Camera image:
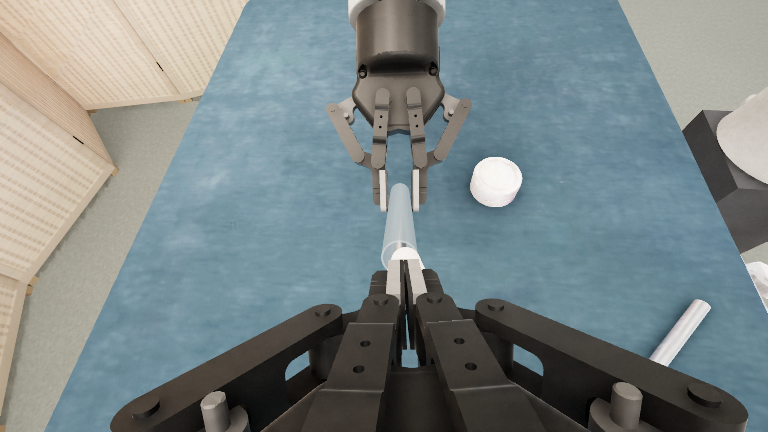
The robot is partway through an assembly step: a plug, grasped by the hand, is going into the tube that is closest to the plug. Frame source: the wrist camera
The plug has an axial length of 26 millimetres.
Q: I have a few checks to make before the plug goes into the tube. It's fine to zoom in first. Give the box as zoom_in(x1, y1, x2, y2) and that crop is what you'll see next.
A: zoom_in(360, 190, 460, 290)
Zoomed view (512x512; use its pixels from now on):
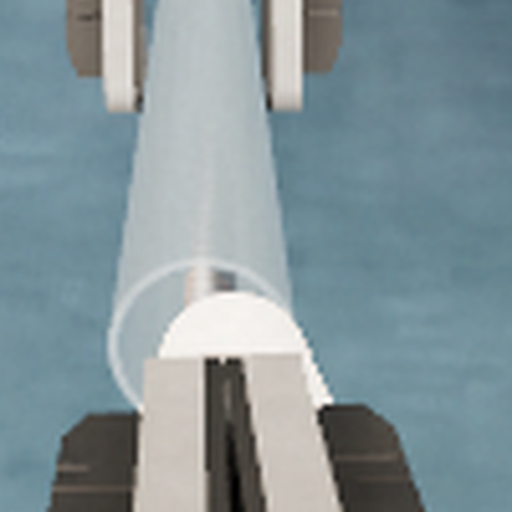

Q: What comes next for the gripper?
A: Shift the plug 3.3 mm to the left and 3.1 mm away from the viewer. Then slide it straight in.

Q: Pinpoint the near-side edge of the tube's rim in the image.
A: (200, 268)

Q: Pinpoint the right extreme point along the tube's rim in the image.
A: (287, 346)

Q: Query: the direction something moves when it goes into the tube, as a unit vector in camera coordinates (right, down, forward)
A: [0.04, -0.25, 0.97]

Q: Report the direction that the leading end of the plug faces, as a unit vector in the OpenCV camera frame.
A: [0.04, -0.28, 0.96]

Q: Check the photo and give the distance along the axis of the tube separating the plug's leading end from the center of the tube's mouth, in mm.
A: 10.6

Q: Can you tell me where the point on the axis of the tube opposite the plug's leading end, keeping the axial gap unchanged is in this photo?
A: (203, 386)

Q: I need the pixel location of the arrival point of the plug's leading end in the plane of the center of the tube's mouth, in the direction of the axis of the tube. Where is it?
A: (231, 322)
